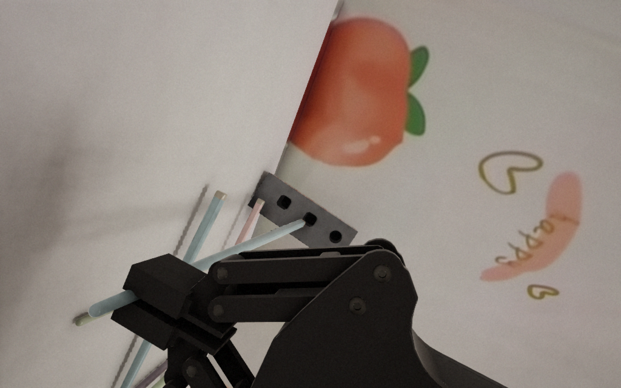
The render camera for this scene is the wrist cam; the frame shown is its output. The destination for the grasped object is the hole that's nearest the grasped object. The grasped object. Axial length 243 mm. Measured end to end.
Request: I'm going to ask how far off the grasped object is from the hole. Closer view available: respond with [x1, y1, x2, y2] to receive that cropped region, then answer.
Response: [240, 170, 340, 270]
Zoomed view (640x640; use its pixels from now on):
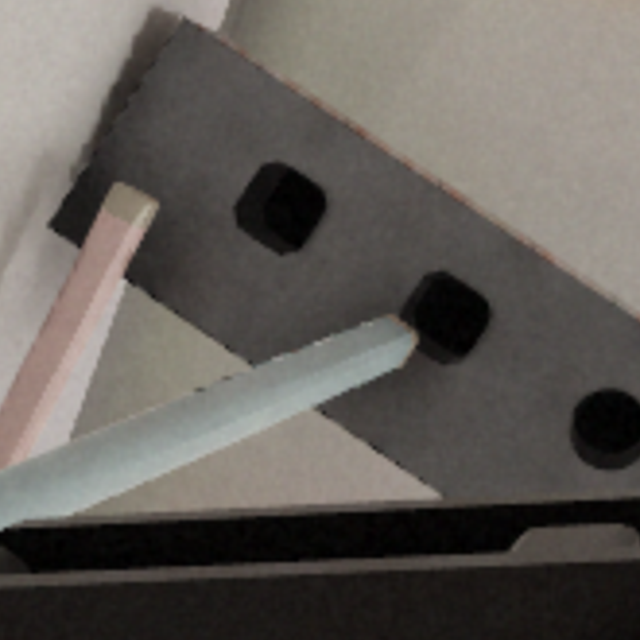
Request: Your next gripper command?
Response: Swing the grasped object's tail end 6° right and 2° toward the top of the picture, pivoting on its leading end. Move the grasped object 7 mm right and 3 mm toward the top of the picture. Then slide it straight in.
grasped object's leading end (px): (393, 340)
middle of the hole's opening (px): (443, 318)
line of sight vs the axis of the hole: 6°
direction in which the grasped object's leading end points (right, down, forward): [0.19, -0.01, 0.98]
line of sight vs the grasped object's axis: 14°
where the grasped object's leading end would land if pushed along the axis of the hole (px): (398, 338)
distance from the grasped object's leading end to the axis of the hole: 8 mm
